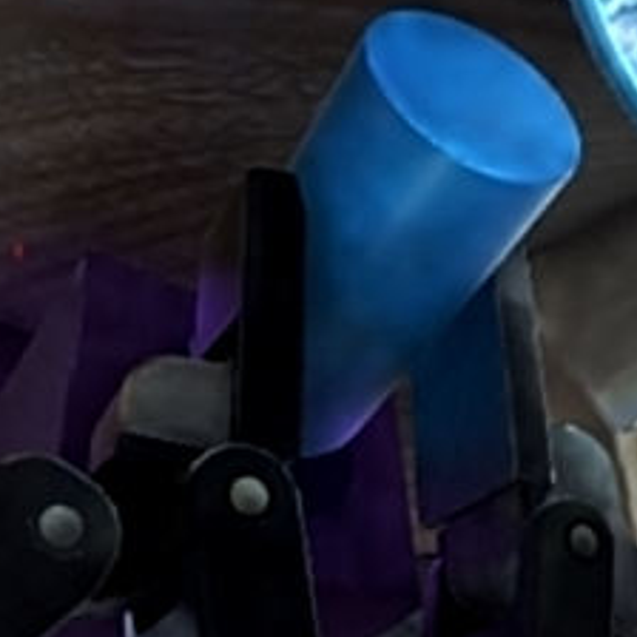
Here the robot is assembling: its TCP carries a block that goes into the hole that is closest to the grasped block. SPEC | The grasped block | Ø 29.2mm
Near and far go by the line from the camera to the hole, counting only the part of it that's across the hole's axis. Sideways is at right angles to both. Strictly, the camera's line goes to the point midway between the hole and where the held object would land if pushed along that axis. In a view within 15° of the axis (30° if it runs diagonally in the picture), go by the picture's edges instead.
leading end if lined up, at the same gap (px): (283, 411)
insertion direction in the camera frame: [-0.52, 0.62, 0.59]
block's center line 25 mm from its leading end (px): (349, 275)

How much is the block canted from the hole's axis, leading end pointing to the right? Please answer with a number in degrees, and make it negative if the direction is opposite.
5

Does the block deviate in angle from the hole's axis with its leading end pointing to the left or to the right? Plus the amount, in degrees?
5° right
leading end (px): (278, 376)
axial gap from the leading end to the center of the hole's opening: 4.6 mm
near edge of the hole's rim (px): (217, 483)
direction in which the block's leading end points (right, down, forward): [-0.38, 0.60, 0.70]

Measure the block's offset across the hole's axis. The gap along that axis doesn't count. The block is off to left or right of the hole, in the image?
Left

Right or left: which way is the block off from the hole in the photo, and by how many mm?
Left, 4.1 mm
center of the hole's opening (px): (267, 427)

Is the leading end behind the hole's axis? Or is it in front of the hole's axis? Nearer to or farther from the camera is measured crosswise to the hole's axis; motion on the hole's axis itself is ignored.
behind
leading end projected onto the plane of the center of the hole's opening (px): (263, 393)

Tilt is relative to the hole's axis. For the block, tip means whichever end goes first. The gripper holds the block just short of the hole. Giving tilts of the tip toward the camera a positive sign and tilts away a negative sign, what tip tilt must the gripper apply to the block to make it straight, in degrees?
+9°

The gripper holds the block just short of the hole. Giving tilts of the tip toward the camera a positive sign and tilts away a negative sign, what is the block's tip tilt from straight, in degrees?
-9°
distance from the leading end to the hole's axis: 6.6 mm
